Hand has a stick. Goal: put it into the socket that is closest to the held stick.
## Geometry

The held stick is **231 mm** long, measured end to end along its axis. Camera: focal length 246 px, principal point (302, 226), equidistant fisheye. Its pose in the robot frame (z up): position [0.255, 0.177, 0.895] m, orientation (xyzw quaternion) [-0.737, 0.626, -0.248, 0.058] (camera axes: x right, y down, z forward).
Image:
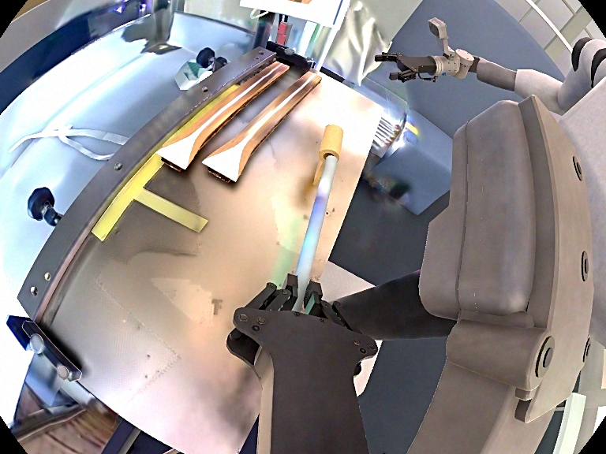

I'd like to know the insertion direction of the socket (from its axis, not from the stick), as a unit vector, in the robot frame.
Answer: [0.99, -0.13, 0.00]
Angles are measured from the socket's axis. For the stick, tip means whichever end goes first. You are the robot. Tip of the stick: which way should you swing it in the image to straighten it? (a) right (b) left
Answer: b
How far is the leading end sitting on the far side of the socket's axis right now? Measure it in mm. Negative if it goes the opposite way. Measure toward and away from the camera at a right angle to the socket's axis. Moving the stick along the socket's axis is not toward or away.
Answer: -9
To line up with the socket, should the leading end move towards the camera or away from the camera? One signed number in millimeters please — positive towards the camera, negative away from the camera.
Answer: -9
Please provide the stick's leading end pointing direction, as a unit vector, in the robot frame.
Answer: [0.99, -0.15, 0.02]
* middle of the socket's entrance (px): (328, 157)
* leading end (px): (331, 159)
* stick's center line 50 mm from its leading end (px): (322, 195)
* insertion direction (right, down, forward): [0.21, -0.86, 0.46]
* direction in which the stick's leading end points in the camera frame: [0.24, -0.86, 0.45]
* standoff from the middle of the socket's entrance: 12 mm
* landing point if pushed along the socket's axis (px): (333, 152)
